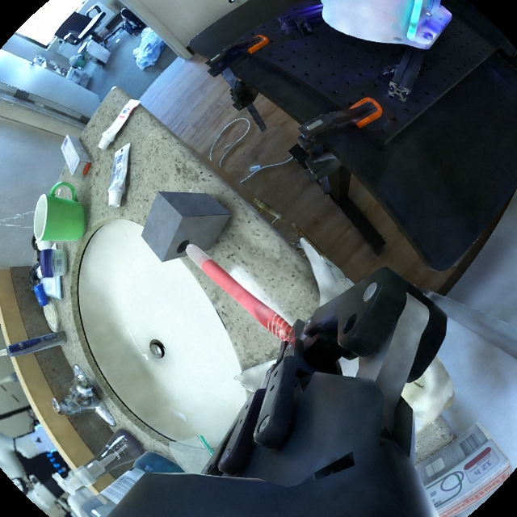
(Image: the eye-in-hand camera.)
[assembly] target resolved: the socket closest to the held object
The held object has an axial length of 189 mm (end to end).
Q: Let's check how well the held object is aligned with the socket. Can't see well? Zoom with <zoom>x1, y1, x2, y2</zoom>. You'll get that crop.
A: <zoom>140, 200, 240, 300</zoom>
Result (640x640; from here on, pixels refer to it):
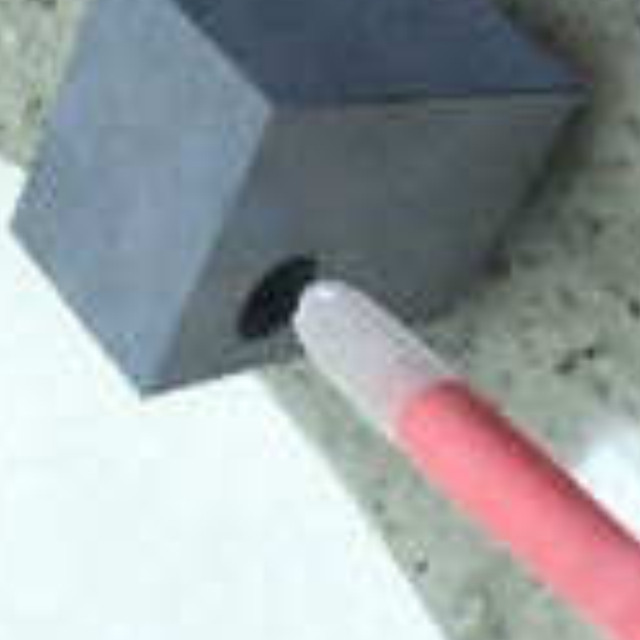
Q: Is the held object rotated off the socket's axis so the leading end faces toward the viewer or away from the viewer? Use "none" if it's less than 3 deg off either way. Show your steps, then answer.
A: If it were straight, the held object would be seen about 63° from end-on
It's seen about 48° from end-on
Its rear end leans 63 - 48 = 15° toward the viewer, so its leading end points away from the viewer
Final answer: away
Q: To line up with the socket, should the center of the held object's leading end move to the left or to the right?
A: left
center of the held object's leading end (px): (310, 302)
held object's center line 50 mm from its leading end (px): (547, 521)
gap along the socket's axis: 4.2 mm
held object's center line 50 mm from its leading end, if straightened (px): (561, 564)
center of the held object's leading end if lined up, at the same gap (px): (294, 318)
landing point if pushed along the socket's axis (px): (292, 282)
